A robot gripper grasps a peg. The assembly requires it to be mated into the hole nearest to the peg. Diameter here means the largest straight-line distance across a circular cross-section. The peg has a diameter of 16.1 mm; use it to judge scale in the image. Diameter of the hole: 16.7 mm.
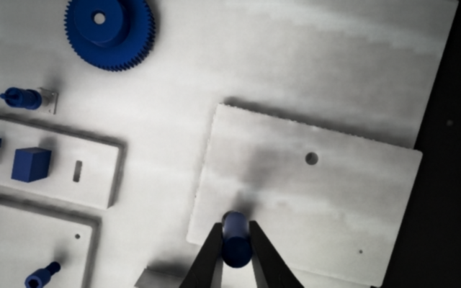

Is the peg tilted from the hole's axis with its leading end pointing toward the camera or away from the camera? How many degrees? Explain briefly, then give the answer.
Leading end at [236, 222]
30 mm back along its center line: [236, 238]
If it were straight, that would be at [236, 244]
The difference has a component of 5.6 px toward the camera
At about 1.62 px/mm, that's 5.6 / 1.62 = 3.5 mm
Its tail end leans asin(3.5 / 30) = 7° that way, so its leading end points away from the camera
So: away, 7°
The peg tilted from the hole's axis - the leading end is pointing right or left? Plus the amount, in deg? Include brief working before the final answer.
Leading end at [236, 222]
30 mm back along its center line: [236, 238]
If it were straight, that would be at [236, 244]
The difference has a component of 0.1 px right
At about 1.69 px/mm, that's 0.1 / 1.69 = 0.1 mm
Its tail end leans asin(0.1 / 30) = 0° that way
So: 0°
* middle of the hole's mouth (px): [233, 221]
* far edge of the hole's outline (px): [233, 232]
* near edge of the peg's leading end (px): [236, 211]
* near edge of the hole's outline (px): [233, 210]
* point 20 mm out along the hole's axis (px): [233, 234]
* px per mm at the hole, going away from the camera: 1.3
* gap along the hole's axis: 2.5 mm
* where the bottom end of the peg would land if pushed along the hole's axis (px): [236, 221]
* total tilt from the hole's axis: 7°
